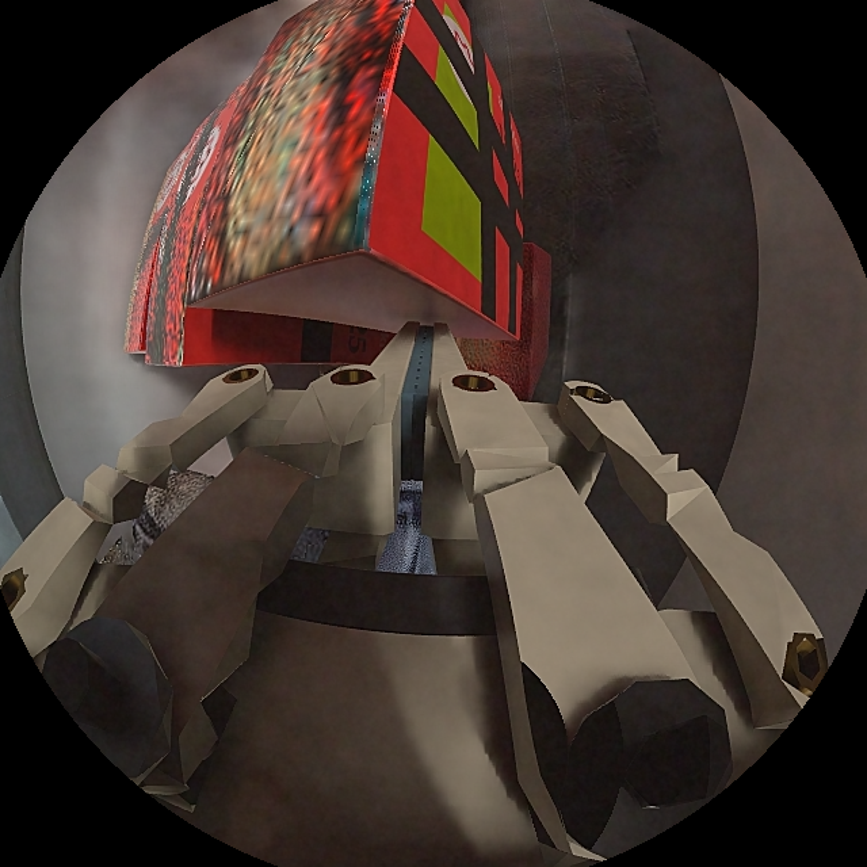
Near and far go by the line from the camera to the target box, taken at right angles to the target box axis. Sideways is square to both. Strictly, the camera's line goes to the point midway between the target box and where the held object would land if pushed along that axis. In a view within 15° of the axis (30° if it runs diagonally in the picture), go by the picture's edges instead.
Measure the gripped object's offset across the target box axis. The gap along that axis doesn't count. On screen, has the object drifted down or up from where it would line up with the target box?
Up

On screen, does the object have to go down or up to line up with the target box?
Down

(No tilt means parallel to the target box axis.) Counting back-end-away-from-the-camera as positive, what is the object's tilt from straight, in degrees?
3 degrees

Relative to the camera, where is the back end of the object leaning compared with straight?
Away from the camera

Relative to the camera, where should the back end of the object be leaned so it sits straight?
Toward the camera
